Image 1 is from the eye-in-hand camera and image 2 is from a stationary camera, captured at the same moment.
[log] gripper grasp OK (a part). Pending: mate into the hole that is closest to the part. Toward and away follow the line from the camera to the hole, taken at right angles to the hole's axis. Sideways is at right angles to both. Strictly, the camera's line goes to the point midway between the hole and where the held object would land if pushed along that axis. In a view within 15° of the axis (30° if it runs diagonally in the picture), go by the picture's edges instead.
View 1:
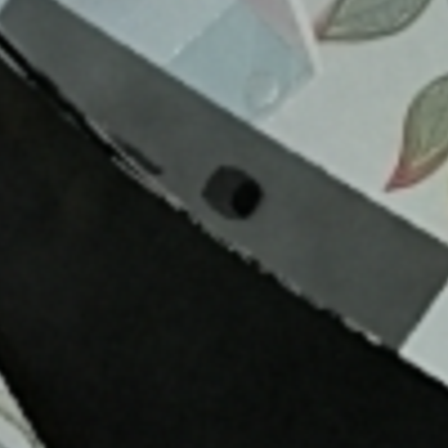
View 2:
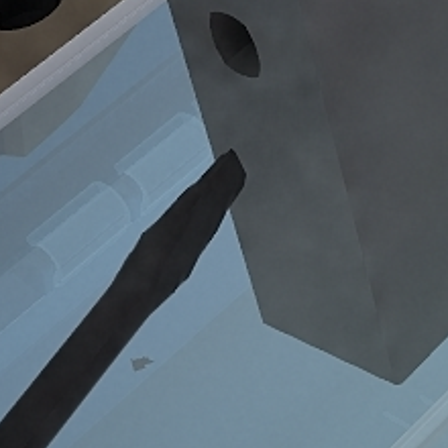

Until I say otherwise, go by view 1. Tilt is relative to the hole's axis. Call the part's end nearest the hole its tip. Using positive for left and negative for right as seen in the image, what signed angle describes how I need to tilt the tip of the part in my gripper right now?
9.1°
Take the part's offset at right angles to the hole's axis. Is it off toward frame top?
Yes
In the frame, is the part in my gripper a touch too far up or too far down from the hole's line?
up
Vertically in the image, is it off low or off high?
High
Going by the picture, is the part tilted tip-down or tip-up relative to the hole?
tip-down
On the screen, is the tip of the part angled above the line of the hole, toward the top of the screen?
No
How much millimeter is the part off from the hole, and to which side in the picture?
8.0 mm to the left
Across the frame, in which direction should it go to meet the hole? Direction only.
right
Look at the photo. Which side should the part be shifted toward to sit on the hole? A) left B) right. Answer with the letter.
B
